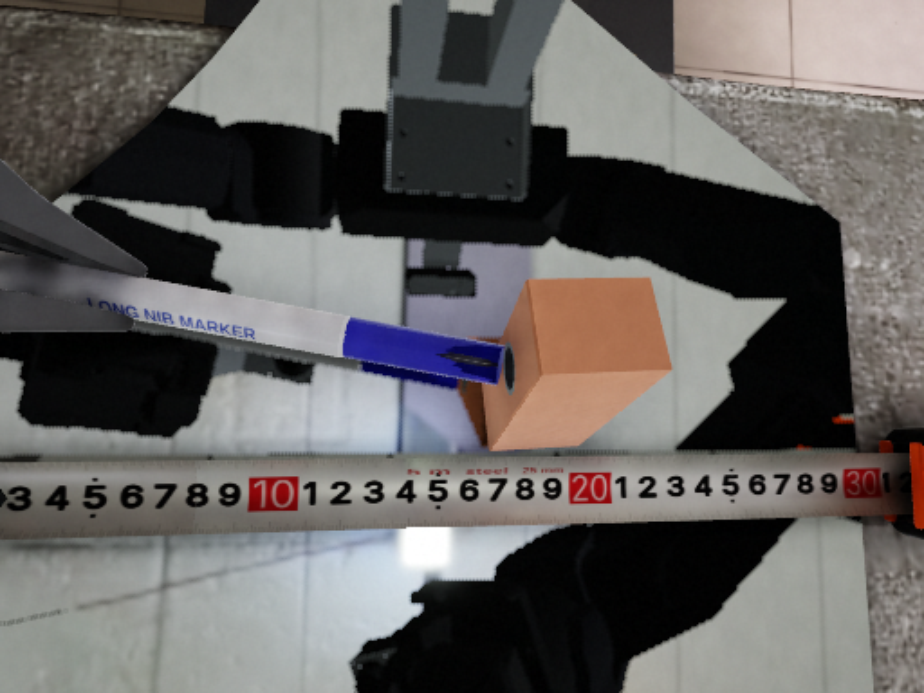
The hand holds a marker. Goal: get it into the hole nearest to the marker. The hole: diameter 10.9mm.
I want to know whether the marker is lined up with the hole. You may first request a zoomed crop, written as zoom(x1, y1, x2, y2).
zoom(340, 270, 530, 460)
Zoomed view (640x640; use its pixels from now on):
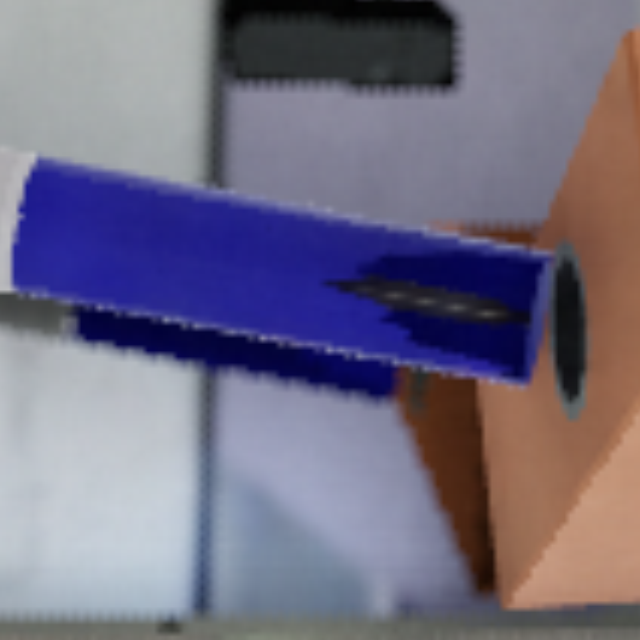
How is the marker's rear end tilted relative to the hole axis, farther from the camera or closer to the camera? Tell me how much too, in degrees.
5 degrees farther
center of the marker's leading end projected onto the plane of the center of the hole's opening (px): [571, 318]
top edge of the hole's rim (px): [565, 256]
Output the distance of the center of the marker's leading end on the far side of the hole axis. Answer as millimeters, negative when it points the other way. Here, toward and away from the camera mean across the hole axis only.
-1.5
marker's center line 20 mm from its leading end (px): [272, 270]
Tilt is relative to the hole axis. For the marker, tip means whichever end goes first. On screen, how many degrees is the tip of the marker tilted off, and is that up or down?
13°, down
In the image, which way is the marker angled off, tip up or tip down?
Tip down
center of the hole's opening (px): [568, 330]
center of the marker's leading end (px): [538, 319]
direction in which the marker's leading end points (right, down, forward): [0.98, 0.18, 0.04]
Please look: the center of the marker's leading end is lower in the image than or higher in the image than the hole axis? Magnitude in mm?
0.8 mm higher
